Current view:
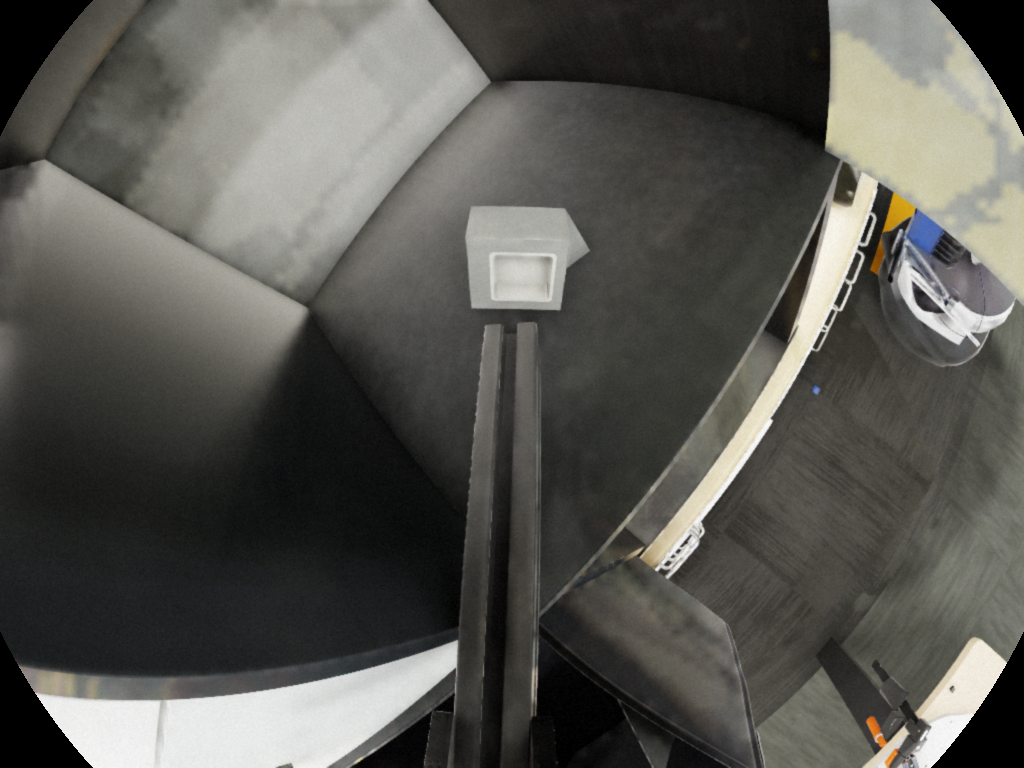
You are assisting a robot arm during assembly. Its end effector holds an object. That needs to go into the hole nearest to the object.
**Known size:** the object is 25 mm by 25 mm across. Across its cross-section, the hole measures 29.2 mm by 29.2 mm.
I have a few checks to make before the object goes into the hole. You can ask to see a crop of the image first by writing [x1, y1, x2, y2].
[390, 240, 730, 580]
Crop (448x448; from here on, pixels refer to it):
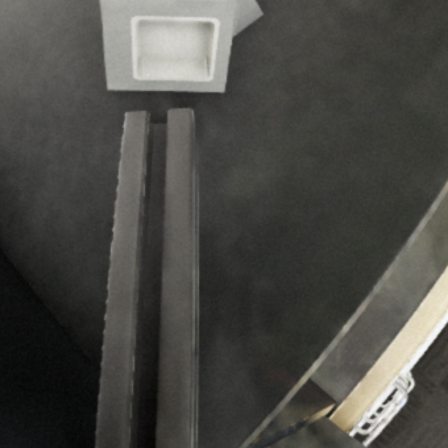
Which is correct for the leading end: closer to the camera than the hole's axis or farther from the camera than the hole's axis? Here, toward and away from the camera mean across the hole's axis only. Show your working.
Leading end at [162, 132], hole at [174, 50]
Gap along the axis ≈ 27.4 mm
Pushed straight in, it lands at [163, 82]
Its miss has a component of 31.9 px farther from the camera
Scale that way ≈ 1.84 px/mm
Offset = 31.9 / 1.84 = 17.3 mm
Answer: Farther
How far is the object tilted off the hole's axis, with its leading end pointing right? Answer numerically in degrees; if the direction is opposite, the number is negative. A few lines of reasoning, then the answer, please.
Leading end at [162, 132]
50 mm back along its center line: [157, 250]
If it were straight, that would be at [160, 251]
The difference has a component of 2.5 px left
At about 3.11 px/mm, that's 2.5 / 3.11 = 0.8 mm
Its rear end leans asin(0.8 / 50) = 1° that way, so its leading end points right
Answer: +1
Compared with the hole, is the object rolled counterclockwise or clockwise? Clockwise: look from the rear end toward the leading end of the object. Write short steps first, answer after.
Across its leading end, its midline runs from [130, 134] to [195, 130]
Matched to the hole, that would run from [129, 131] to [195, 133]
So it's rolled about 8° counterclockwise
Answer: Counterclockwise
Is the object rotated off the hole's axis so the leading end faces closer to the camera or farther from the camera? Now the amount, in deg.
0°
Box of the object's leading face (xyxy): [123, 107, 198, 154]
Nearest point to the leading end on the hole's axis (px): [174, 100]
